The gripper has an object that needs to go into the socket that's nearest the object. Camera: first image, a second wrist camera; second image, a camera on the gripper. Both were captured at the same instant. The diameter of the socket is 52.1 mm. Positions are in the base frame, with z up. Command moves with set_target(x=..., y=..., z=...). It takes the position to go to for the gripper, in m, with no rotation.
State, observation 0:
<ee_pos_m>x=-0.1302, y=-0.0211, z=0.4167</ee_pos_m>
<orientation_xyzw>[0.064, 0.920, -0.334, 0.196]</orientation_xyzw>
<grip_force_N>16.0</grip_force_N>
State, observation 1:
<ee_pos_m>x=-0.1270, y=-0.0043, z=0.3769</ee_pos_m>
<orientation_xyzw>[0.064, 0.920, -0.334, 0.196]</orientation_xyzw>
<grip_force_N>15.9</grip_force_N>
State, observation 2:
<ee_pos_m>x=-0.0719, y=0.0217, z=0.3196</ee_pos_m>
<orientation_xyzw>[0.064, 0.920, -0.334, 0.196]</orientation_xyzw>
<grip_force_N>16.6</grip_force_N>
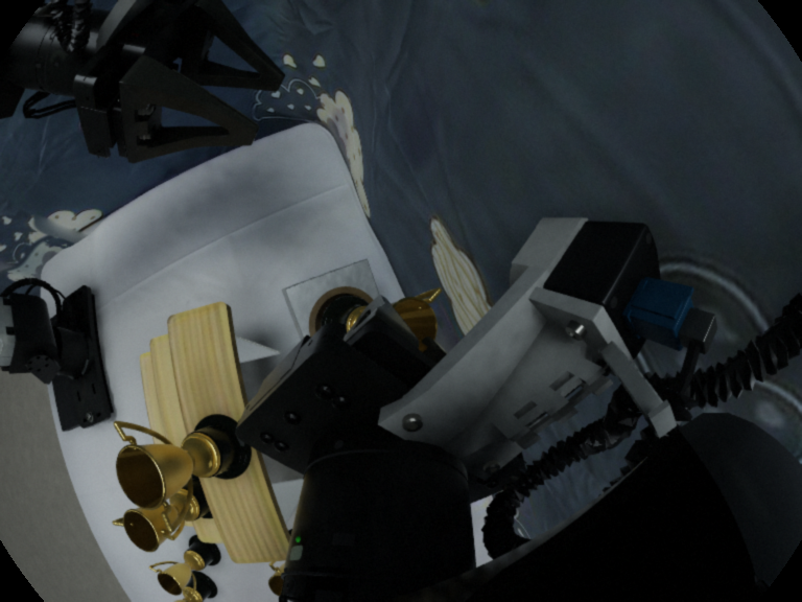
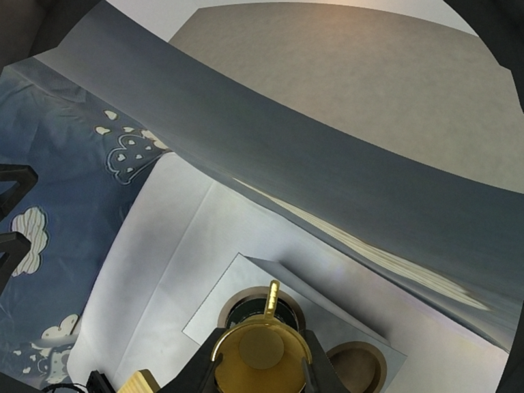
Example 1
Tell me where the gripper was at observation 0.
x=-0.1302, y=-0.0211, z=0.4167
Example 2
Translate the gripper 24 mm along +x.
set_target(x=-0.0479, y=0.0217, z=0.3196)
